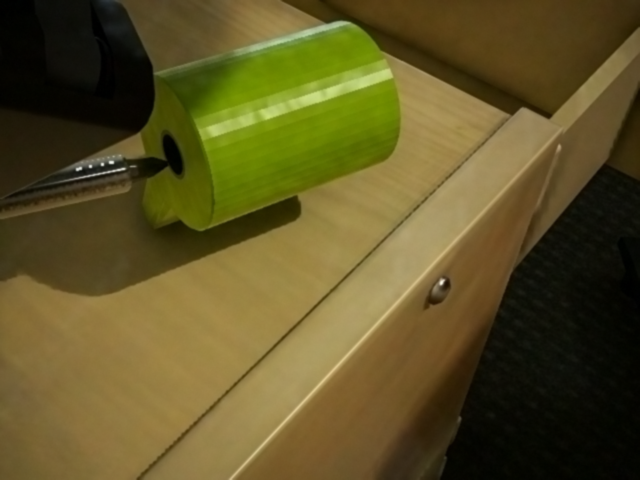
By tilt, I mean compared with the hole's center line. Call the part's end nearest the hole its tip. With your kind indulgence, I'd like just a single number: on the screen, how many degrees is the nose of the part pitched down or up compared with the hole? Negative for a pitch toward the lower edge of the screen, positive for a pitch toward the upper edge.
-6.4°
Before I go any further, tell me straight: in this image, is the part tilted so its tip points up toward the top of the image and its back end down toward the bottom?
No
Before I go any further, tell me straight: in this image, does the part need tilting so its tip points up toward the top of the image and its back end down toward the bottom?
Yes
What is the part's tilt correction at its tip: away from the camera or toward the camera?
The tip needs 6.9° toward the camera.
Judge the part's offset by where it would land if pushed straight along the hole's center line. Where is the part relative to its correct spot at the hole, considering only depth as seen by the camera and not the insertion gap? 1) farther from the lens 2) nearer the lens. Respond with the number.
1
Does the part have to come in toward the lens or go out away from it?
in
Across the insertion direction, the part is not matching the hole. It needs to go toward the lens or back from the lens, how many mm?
Toward the lens, 1.2 mm.
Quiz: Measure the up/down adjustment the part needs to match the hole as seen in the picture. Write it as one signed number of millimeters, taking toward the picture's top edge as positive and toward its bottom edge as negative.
+1.8 mm
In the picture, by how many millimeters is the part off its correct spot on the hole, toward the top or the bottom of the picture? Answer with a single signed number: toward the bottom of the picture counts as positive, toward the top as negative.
+1.8 mm
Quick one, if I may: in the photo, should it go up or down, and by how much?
Up, 1.8 mm
